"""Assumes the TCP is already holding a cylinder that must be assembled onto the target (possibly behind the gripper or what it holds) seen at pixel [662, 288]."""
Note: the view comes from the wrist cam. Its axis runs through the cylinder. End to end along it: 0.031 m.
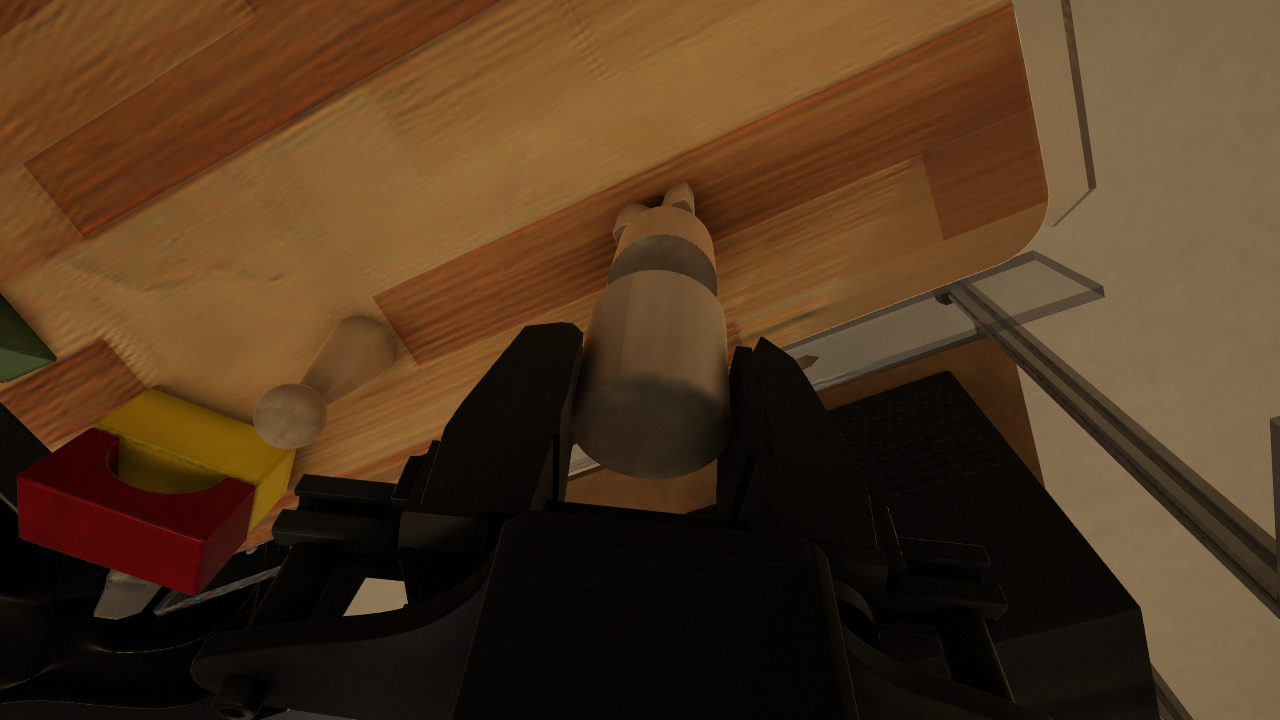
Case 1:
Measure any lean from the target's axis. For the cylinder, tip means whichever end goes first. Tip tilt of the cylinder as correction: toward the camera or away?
As correction, the tip should be tilted 16° away from the camera.

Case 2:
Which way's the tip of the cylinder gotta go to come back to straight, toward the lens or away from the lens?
Away

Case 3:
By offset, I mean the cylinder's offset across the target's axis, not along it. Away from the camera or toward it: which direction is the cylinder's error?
Toward the camera.
